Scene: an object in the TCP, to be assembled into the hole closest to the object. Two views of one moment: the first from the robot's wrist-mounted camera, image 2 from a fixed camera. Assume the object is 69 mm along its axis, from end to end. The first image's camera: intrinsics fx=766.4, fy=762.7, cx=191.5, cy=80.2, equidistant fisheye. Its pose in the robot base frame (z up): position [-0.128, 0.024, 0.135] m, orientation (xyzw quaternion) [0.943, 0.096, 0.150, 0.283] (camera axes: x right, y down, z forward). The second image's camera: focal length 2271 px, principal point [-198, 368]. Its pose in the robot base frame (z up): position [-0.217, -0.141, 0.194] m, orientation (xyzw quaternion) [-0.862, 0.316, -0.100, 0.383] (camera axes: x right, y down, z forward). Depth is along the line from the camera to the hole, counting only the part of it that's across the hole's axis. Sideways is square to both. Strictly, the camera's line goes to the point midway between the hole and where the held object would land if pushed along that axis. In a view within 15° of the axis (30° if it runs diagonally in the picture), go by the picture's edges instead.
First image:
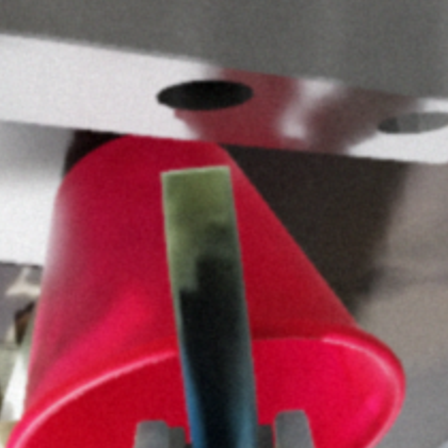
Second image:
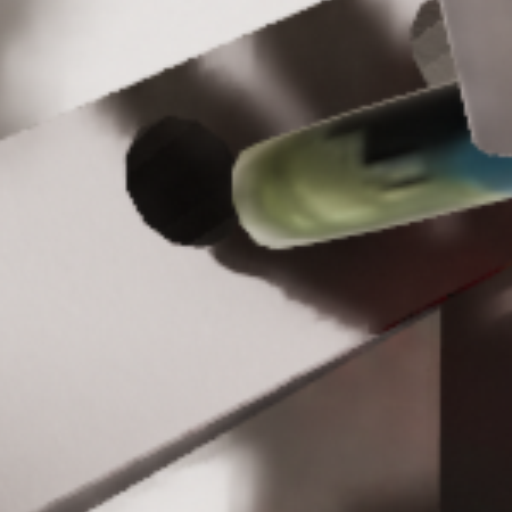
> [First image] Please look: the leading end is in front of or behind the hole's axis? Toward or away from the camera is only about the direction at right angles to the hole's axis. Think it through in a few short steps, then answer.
The first image: leading end at [195, 169], hole at [204, 96]
The second image: leading end at [266, 196], hole at [185, 182]
Let g be the gap along the axis, d the offset away from the first image's camera, and s the offset to the right in the first image
s ≈ -1.5 mm
In the first image it looks 9.8 mm out along the axis: 0.95 g + 0.31 d = 9.8
In the second image it looks 5.4 mm across the axis (down is positive): 0.95 d - 0.3 s = 5.4
Solving: g = 8.6 mm, d = 5.2 mm
=> Behind

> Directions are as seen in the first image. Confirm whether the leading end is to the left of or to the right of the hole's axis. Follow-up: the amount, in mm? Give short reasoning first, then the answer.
Leading end at [195, 169], hole at [204, 96]
Gap along the axis ≈ 8.6 mm
Pushed straight in, it lands at [193, 108]
Its miss has a component of 11.4 px to the left
Scale that way ≈ 7.51 px/mm
Offset = 11.4 / 7.51 = 1.5 mm
=> Left, 1.5 mm

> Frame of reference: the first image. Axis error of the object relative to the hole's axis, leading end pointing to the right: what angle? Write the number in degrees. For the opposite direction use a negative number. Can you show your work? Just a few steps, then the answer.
Leading end at [195, 169]
30 mm back along its center line: [218, 380]
If it were straight, that would be at [200, 395]
The difference has a component of 18.6 px to the right
At about 7.54 px/mm, that's 18.6 / 7.54 = 2.5 mm
Its back end leans asin(2.5 / 30) = 5° that way, so its leading end points to the left
=> -5

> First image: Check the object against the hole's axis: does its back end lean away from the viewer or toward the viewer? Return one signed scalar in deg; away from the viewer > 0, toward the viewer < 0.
17
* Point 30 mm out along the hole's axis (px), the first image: [211, 329]
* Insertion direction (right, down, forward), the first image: [-0.02, -0.94, 0.33]
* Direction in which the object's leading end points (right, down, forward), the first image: [-0.11, -0.99, 0.04]
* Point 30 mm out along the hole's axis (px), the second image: [358, 54]
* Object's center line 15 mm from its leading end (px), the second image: [398, 161]
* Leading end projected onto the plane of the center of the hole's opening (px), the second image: [220, 227]

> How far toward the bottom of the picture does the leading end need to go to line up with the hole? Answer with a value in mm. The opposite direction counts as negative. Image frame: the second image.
-5.4

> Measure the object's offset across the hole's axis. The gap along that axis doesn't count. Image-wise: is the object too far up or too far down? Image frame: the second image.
Too far down

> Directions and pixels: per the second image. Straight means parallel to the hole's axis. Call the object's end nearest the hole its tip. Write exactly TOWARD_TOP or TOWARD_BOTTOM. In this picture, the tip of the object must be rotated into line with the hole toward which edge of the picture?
TOWARD_BOTTOM

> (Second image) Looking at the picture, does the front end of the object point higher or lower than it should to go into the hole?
higher
